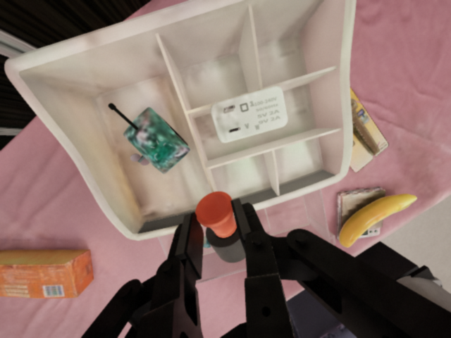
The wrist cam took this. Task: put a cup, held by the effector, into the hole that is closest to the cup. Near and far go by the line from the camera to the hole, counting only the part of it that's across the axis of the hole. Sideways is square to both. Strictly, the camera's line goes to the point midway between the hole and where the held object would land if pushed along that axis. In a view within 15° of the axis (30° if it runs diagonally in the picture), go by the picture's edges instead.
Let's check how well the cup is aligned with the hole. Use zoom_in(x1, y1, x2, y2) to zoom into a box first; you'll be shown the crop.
zoom_in(150, 150, 280, 280)
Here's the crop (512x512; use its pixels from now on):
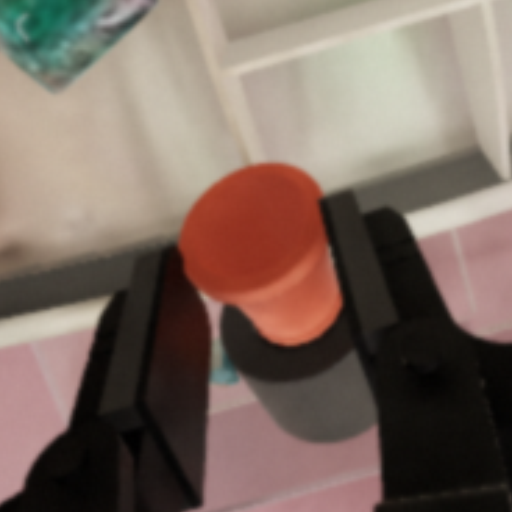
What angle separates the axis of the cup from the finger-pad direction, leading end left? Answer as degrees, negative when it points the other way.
-3
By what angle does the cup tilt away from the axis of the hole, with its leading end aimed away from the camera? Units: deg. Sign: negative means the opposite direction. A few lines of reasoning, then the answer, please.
Leading end at (297, 299)
20 mm back along its center line: (266, 249)
If it were straight, that would be at (264, 240)
The difference has a component of 8.2 px toward the camera
At about 3.45 px/mm, that's 8.2 / 3.45 = 2.4 mm
Its tail end leans asin(2.4 / 20) = 7° that way, so its leading end points away from the camera
Answer: 7
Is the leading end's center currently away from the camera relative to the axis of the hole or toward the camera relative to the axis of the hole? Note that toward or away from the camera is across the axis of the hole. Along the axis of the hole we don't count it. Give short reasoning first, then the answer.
Leading end at (297, 299), hole at (298, 299)
Gap along the axis ≈ 19.6 mm
Pushed straight in, it lands at (325, 348)
Its miss has a component of 56.0 px toward the camera
Scale that way ≈ 3.31 px/mm
Offset = 56.0 / 3.31 = 16.9 mm
Answer: toward
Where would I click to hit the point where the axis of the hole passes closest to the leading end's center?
(270, 251)
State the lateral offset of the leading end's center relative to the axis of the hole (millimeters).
16.9 mm
